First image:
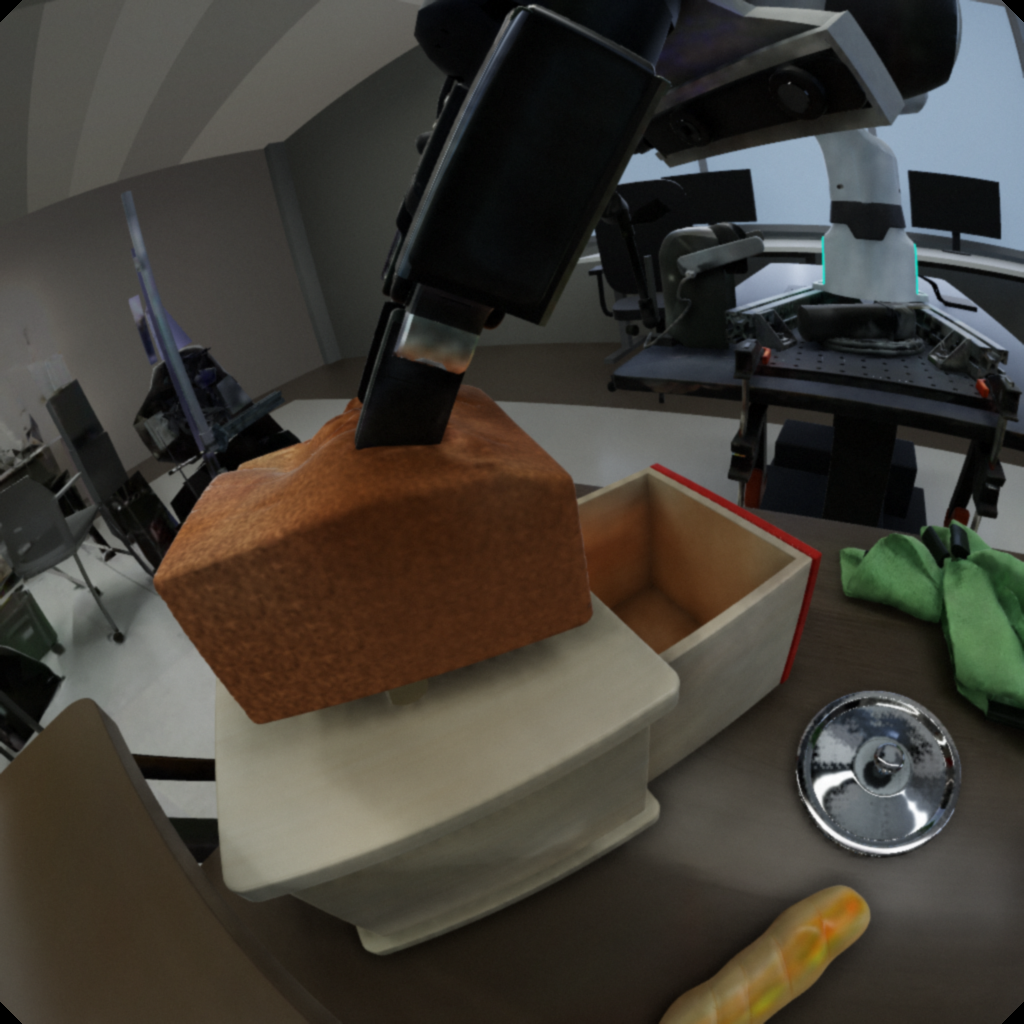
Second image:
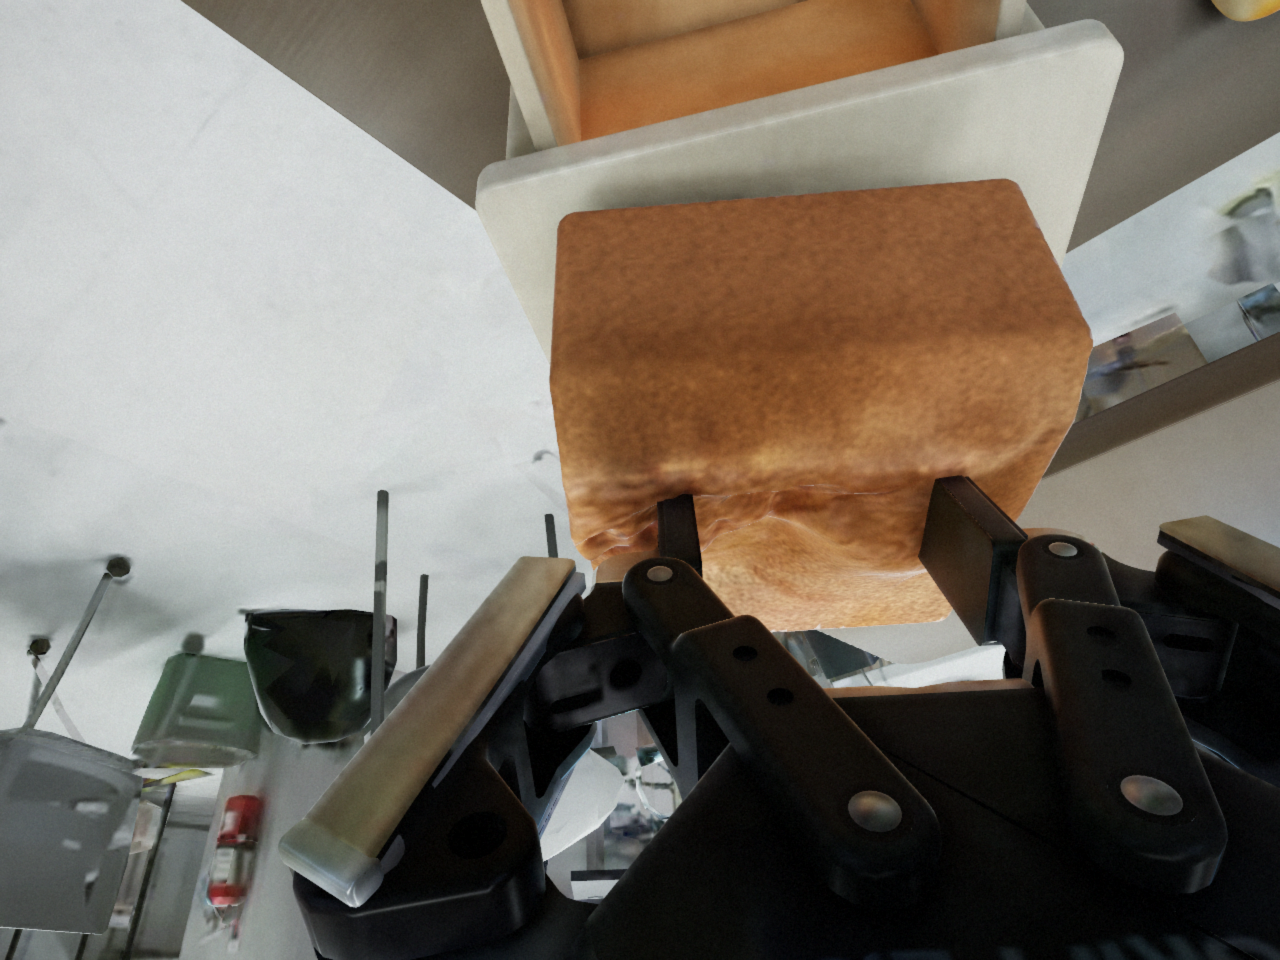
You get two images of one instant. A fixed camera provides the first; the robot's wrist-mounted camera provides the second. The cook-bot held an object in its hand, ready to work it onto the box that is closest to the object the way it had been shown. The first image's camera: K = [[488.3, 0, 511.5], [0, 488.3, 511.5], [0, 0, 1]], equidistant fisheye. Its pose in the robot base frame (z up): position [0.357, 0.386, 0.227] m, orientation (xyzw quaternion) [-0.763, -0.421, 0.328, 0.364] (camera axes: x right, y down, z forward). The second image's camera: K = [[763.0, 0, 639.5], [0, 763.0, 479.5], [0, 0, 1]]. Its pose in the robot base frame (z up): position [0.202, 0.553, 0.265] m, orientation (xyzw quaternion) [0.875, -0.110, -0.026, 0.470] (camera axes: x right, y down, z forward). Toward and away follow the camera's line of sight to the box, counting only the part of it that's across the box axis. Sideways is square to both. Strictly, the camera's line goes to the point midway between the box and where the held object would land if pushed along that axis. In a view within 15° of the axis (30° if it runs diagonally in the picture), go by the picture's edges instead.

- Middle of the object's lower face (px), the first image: [402, 587]
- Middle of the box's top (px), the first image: [386, 646]
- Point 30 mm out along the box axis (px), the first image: [355, 585]
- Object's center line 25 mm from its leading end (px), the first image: [379, 531]
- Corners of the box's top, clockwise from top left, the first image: [219, 609], [490, 493], [690, 682], [223, 897]
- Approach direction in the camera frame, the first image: [0.19, 0.83, 0.52]
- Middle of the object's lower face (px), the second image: [765, 359]
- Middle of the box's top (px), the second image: [796, 349]
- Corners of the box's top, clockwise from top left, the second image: [464, 193], [1138, 33], [1008, 449], [618, 513]
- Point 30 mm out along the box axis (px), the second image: [814, 428]
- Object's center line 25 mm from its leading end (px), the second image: [777, 430]
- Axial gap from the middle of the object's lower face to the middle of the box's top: 14.4 mm
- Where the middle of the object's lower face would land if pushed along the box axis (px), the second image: [758, 322]
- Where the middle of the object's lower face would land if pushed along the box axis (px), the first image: [414, 615]
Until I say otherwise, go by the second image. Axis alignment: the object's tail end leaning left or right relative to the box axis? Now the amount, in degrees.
1.0° left
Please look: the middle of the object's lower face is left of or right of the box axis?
Left
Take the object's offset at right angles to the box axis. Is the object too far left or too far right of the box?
left
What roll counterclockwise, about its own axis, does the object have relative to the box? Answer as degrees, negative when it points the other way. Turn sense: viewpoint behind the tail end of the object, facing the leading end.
-9.3
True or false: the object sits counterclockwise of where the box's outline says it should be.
False.
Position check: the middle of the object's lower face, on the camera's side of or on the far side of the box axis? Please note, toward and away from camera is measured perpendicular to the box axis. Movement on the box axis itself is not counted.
Camera's side
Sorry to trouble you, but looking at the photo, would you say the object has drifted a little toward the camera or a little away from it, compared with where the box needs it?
toward
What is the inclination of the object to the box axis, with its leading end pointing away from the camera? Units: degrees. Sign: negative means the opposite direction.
0.8
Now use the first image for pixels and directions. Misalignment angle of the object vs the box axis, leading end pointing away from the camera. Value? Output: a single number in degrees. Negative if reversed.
-1.0
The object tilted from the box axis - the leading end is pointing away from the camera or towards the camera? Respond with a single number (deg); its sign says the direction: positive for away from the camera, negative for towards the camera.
-1.0
